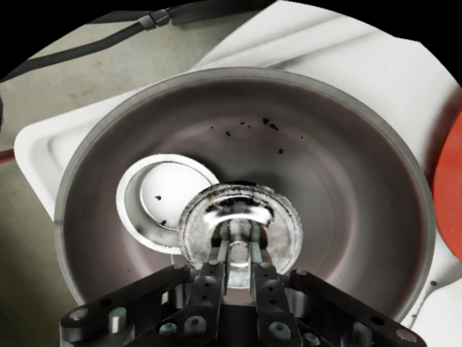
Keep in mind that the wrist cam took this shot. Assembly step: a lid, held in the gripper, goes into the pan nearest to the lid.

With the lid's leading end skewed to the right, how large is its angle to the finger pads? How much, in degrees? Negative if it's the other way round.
0

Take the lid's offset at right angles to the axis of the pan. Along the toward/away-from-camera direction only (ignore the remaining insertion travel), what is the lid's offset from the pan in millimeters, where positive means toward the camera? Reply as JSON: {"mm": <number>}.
{"mm": 32.5}

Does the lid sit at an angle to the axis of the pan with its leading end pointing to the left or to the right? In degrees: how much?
0°
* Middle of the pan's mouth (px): (238, 269)
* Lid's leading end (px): (239, 238)
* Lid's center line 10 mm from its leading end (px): (239, 246)
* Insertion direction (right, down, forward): [0.04, -0.33, 0.94]
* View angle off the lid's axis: 34°
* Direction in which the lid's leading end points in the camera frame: [0.04, -0.33, 0.94]
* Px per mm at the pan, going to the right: 1.2
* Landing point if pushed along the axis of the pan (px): (239, 235)
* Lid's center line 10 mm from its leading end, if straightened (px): (239, 246)
